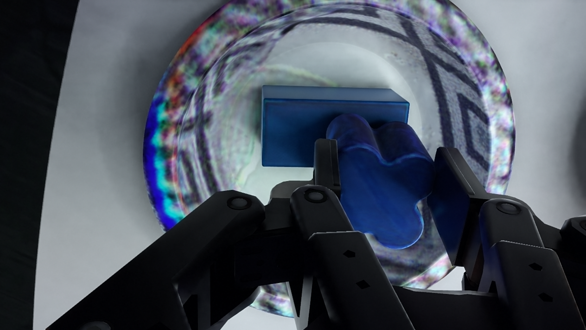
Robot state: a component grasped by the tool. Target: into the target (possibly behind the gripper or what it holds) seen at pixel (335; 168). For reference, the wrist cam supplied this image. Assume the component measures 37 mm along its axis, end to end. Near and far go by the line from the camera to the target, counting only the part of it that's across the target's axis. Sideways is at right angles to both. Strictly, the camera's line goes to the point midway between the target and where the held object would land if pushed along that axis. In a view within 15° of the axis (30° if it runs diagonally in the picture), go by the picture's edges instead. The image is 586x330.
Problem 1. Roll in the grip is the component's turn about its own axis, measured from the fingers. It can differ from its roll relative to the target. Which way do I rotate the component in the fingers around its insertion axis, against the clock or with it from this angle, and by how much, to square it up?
Against the clock, 6°
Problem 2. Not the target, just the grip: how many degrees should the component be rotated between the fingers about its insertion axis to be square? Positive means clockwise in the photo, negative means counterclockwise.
-6°
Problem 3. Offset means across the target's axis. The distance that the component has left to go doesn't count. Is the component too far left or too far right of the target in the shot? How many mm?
Right, 12.4 mm
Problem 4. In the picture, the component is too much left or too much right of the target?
Too much right
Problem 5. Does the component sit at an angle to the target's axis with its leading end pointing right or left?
Right
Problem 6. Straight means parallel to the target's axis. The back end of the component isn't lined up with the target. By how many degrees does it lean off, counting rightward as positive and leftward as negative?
-6°
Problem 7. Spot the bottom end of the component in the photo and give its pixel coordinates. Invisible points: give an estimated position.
(366, 159)
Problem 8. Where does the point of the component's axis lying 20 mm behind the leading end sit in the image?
(372, 179)
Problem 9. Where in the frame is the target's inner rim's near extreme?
(256, 25)
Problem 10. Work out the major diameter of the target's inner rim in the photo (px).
317
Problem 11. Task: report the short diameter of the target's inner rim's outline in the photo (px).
291
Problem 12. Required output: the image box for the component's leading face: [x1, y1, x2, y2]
[313, 108, 421, 206]
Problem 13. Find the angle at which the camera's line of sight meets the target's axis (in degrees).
22
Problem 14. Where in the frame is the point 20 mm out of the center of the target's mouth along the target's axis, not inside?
(343, 186)
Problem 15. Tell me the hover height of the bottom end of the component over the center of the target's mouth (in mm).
2.7
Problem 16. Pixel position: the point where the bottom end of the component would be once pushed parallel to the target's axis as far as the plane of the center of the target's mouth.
(364, 157)
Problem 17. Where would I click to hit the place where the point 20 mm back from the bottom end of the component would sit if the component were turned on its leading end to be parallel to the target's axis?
(377, 177)
